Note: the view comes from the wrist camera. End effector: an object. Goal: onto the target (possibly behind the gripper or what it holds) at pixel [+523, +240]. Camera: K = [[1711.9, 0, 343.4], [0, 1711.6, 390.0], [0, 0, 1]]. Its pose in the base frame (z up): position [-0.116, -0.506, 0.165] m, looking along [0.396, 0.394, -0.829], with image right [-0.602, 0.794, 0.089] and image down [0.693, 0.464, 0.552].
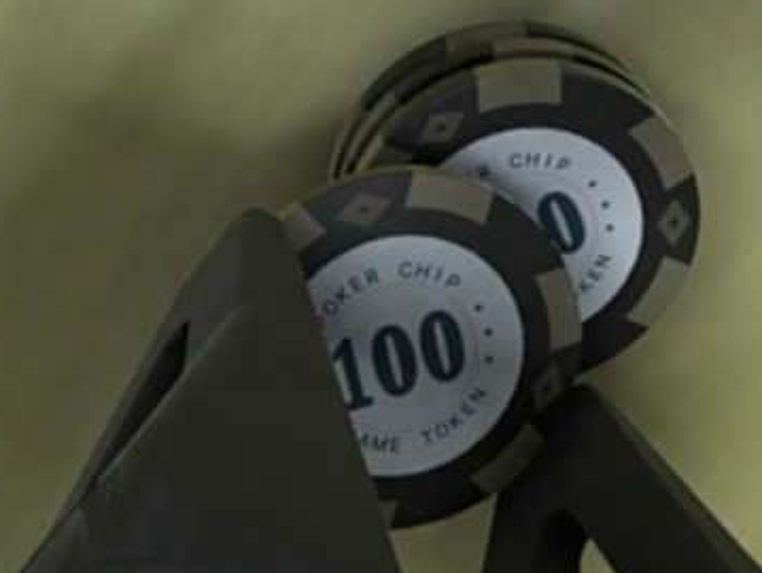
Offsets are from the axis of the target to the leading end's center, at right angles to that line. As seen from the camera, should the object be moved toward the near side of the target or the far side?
near
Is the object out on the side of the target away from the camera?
Yes
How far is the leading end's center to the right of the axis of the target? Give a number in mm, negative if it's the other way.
-16.8
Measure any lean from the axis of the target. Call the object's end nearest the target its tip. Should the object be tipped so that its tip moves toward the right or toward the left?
Its tip should move toward the right.
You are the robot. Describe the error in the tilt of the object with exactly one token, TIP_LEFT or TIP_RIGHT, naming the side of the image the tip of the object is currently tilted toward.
TIP_LEFT
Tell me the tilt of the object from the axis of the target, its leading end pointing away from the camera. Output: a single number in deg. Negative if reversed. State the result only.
9
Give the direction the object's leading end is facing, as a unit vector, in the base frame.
[0.24, 0.02, -0.97]
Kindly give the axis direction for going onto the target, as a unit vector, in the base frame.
[0.00, 0.00, -1.00]
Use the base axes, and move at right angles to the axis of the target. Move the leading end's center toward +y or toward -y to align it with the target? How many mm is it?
+y, 8.9 mm
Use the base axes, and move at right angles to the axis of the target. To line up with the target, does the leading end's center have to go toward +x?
No
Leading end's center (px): (393, 348)
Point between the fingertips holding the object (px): (399, 337)
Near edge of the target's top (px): (481, 77)
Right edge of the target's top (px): (701, 187)
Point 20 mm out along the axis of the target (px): (558, 334)
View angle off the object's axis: 25°
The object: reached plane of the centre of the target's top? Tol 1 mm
No
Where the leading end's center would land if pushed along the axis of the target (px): (381, 293)
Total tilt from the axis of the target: 14°
